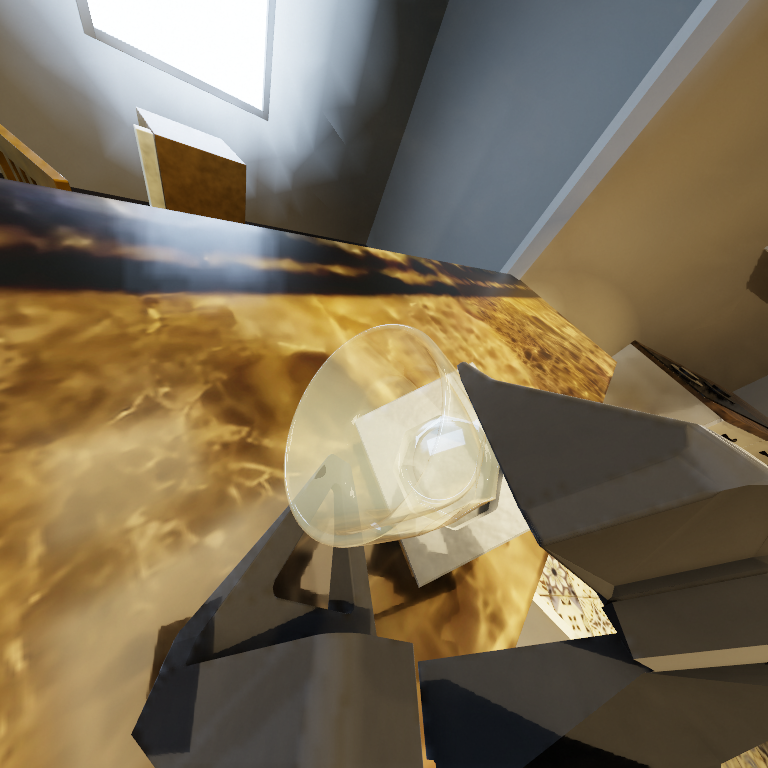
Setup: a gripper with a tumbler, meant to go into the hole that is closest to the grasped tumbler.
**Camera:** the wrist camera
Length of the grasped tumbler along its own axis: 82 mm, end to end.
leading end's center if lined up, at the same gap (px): (447, 460)
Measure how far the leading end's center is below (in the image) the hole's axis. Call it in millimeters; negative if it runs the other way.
0
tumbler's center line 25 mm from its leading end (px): (426, 450)
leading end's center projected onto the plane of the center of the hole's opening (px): (447, 466)
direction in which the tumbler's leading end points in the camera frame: [0.62, 0.41, 0.67]
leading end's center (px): (448, 460)
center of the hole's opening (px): (446, 466)
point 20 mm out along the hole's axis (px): (447, 460)
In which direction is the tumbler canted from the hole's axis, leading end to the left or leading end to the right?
right
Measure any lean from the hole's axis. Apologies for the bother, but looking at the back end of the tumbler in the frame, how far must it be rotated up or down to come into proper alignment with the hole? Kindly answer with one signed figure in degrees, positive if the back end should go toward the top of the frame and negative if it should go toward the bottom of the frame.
-3°
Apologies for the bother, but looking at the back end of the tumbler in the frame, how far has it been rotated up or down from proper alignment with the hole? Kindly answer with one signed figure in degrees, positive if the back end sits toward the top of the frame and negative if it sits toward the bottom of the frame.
+3°
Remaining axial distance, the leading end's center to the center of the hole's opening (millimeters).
Can't tell exactly when looking along the axis: about 10 to 29 mm. A look from the side would settle it.
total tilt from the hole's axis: 27 deg
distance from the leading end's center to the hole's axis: 0 mm
